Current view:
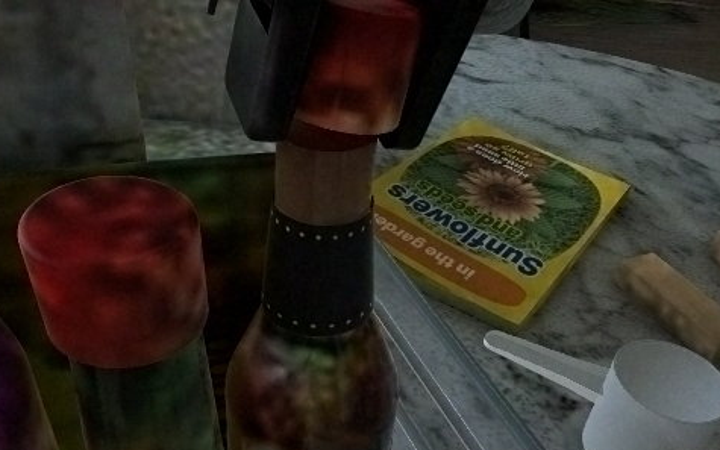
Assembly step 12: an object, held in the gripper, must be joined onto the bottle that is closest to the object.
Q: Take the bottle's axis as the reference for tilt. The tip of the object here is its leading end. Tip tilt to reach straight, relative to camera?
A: 5.5° away from the camera.

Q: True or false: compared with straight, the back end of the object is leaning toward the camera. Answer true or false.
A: false

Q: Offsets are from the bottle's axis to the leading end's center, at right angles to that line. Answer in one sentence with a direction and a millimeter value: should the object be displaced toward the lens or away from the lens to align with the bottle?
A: It should be displaced 2.8 mm away from the lens.

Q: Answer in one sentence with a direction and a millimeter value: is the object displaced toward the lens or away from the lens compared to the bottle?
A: It is displaced 2.8 mm toward the lens.

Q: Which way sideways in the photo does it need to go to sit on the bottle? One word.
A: left

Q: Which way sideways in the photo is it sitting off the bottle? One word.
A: right

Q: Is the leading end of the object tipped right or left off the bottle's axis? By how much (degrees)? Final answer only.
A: 8.8° left

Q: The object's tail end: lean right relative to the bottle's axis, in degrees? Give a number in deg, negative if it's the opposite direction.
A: 8.8
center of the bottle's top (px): x=327, y=126
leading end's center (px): x=335, y=107
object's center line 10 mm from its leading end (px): x=347, y=56
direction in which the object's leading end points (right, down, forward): [-0.22, 0.80, 0.56]
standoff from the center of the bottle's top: 5.6 mm
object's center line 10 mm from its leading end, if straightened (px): x=339, y=56
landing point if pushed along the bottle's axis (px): x=334, y=133
